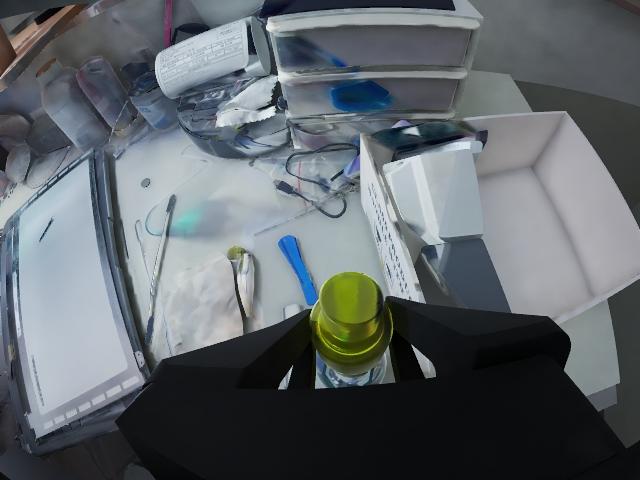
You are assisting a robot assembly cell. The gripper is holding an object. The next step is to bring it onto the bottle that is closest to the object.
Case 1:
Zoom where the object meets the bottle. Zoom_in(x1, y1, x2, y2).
zoom_in(260, 230, 440, 410)
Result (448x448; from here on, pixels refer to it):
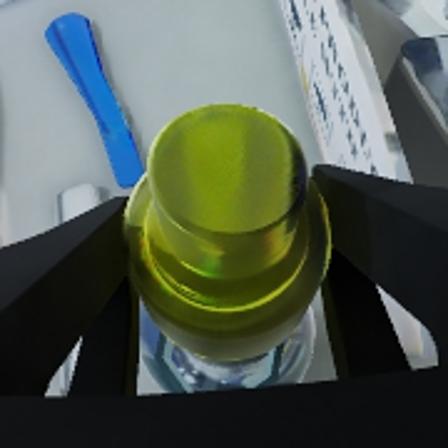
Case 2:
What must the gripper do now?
Tilt the object's rear end 6° toward the bottom of the picture, pivoting on its leading end. Move the object 1 mm left and 11 mm toward the bottom of the picture. Then push it straight on.
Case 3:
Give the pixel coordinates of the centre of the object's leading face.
(225, 274)
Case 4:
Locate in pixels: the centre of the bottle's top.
(221, 345)
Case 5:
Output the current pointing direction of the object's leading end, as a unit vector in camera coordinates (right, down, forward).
[0.08, 0.52, 0.85]
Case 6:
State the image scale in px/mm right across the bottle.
5.7
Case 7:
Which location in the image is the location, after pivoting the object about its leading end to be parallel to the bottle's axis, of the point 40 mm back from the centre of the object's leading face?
(226, 232)
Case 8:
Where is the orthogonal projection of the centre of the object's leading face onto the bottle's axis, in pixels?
(220, 343)
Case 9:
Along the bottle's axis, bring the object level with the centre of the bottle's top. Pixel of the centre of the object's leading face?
(225, 283)
